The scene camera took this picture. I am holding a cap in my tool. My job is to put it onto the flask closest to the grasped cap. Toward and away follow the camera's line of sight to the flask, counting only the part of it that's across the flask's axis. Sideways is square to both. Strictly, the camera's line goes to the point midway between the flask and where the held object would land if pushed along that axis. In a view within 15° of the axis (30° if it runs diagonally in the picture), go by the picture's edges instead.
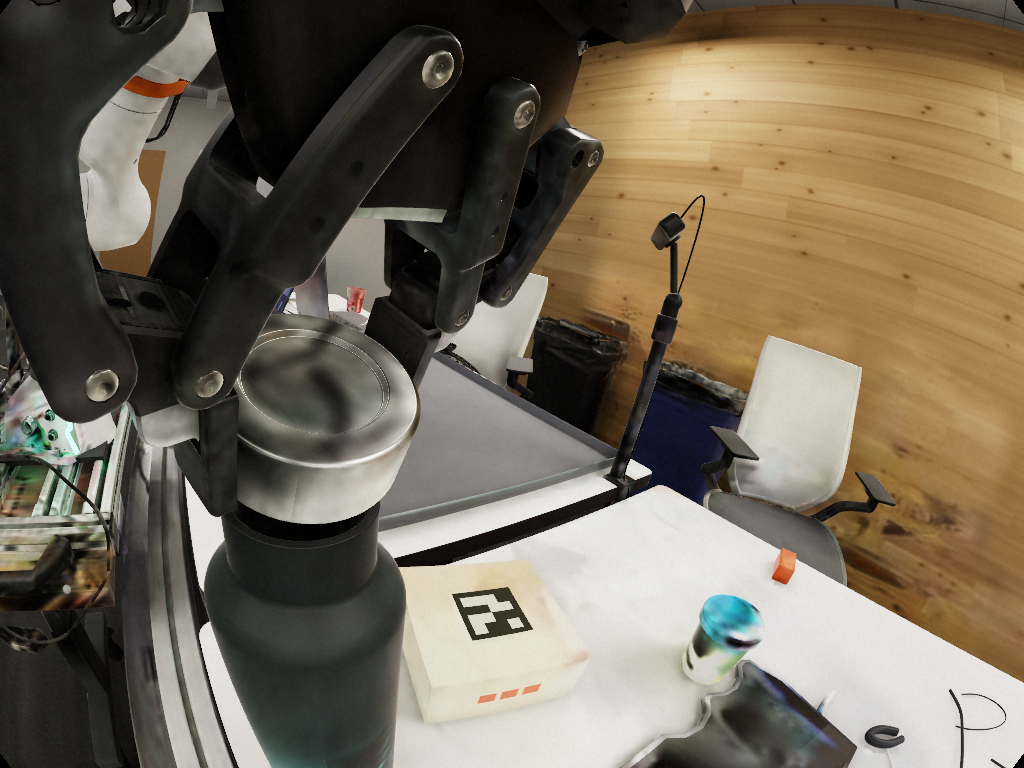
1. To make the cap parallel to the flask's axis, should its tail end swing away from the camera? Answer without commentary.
yes
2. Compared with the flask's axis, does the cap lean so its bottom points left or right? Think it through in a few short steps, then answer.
Bottom at (301, 436)
20 mm back along its center line: (313, 380)
If it were straight, that would be at (304, 366)
The difference has a component of 9.5 px right
At about 3.87 px/mm, that's 9.5 / 3.87 = 2.5 mm
Its tail end leans asin(2.5 / 20) = 7° that way, so its bottom points left
Answer: left
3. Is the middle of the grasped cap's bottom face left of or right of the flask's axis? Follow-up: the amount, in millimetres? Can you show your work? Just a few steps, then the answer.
Bottom at (301, 436), flask at (299, 493)
Gap along the axis ≈ 18.5 mm
Pushed straight on, it lands at (301, 493)
Its miss has a component of 1.7 px right
Scale that way ≈ 3.33 px/mm
Offset = 1.7 / 3.33 = 0.5 mm
Answer: right, 0.5 mm
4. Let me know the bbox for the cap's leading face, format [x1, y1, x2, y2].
[199, 370, 398, 525]
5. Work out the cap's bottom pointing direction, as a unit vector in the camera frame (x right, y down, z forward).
[-0.44, 0.76, 0.48]
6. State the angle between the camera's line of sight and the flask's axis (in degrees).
56°
